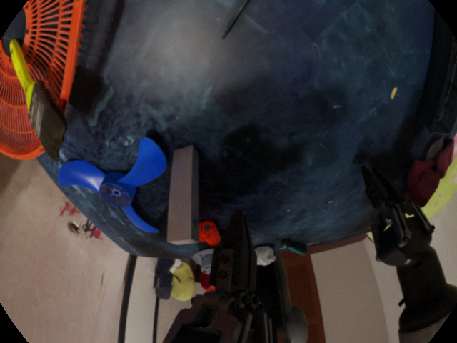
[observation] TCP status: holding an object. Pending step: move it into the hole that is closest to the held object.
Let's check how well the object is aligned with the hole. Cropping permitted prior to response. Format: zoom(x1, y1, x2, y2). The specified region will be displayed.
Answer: zoom(160, 170, 260, 270)
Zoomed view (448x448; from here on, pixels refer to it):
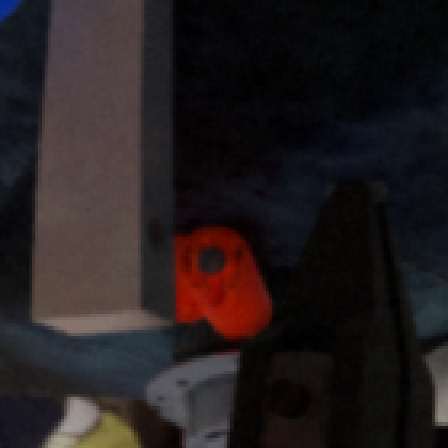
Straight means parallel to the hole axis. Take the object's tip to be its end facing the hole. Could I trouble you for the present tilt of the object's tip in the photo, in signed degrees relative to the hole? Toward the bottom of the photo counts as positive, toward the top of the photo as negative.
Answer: +5°
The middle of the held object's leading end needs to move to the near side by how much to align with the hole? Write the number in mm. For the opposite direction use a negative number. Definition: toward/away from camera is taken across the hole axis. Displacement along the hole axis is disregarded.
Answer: -2
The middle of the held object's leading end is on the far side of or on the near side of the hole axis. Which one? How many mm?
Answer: Near side, 2 mm
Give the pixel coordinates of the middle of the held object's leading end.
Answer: (328, 205)
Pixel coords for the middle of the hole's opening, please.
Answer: (156, 234)
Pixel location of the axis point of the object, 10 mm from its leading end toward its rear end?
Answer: (382, 190)
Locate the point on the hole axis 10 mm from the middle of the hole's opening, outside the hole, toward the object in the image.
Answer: (204, 227)
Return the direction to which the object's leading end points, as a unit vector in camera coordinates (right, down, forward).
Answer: [-0.93, 0.31, 0.18]
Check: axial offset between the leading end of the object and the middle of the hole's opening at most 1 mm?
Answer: No
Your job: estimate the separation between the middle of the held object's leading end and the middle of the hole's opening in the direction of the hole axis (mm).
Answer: 34 mm
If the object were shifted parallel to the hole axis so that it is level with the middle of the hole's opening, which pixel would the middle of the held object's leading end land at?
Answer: (152, 234)
